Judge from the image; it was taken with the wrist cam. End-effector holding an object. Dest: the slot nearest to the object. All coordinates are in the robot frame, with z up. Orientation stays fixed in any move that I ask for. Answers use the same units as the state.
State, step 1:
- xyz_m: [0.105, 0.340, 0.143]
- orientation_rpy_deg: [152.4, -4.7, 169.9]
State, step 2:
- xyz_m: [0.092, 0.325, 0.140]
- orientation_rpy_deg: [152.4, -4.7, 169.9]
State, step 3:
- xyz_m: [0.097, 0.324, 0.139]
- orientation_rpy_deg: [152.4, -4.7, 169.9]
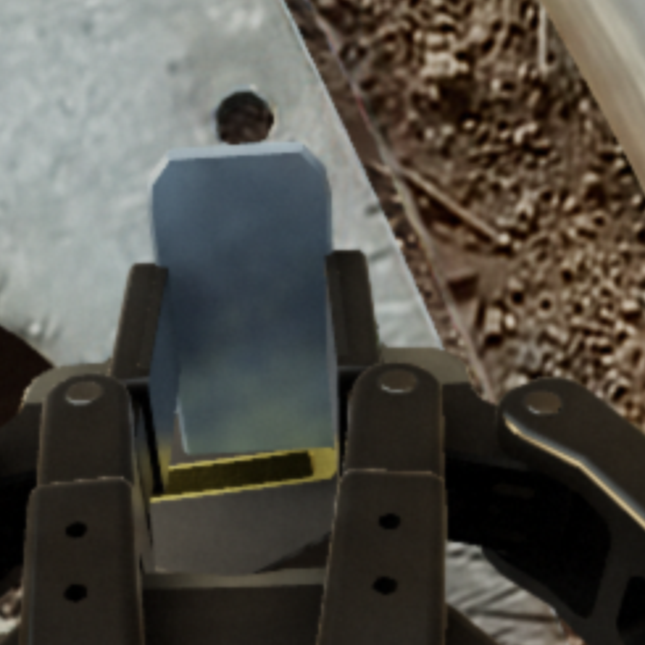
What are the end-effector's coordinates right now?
[0.097, 0.324, 0.139]
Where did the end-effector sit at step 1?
[0.105, 0.340, 0.143]
